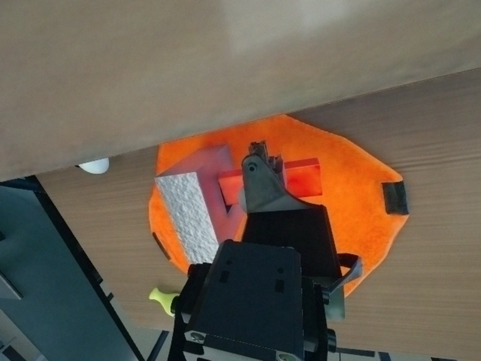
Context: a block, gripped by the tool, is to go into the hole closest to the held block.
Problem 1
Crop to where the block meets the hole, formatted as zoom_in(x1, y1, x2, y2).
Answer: zoom_in(210, 110, 370, 270)
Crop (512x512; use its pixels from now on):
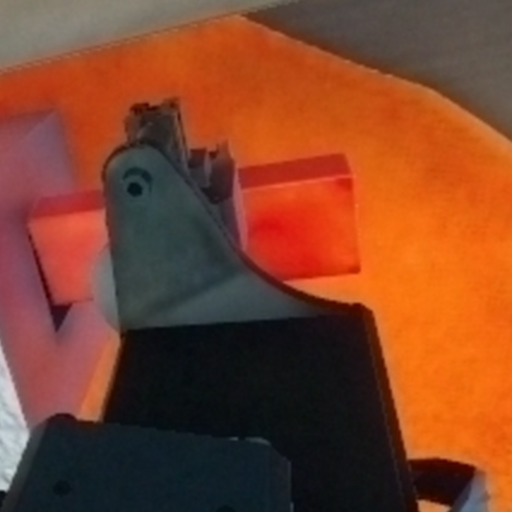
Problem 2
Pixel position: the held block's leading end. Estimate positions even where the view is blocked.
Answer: [45, 251]
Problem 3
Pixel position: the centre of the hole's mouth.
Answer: [51, 270]
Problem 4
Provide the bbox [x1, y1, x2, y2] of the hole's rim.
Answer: [27, 208, 72, 334]
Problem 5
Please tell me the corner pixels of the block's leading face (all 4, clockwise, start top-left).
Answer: [37, 196], [63, 279], [52, 306], [23, 220]
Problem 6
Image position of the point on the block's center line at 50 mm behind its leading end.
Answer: [214, 230]
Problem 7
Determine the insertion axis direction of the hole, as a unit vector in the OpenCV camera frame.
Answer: [-0.95, 0.11, 0.30]
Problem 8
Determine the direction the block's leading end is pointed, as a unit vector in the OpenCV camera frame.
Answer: [-0.95, 0.13, 0.27]
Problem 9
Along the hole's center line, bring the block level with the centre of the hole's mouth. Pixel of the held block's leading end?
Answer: [42, 252]
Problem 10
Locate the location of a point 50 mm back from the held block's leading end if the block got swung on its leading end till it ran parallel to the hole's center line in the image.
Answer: [214, 233]
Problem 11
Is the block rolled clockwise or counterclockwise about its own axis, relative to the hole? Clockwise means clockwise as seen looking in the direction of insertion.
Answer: counterclockwise
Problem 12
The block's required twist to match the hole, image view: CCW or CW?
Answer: CW
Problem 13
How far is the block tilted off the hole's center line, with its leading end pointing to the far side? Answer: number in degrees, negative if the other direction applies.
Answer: -1
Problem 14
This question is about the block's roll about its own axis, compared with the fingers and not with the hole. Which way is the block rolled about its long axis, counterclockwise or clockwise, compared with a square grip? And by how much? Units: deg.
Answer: 0°
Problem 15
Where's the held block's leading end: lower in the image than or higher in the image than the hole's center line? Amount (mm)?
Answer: higher, 5.8 mm
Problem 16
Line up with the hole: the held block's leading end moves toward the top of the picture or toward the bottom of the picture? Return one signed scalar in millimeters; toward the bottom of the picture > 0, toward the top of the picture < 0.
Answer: 5.8
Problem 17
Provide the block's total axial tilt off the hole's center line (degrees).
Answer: 2°
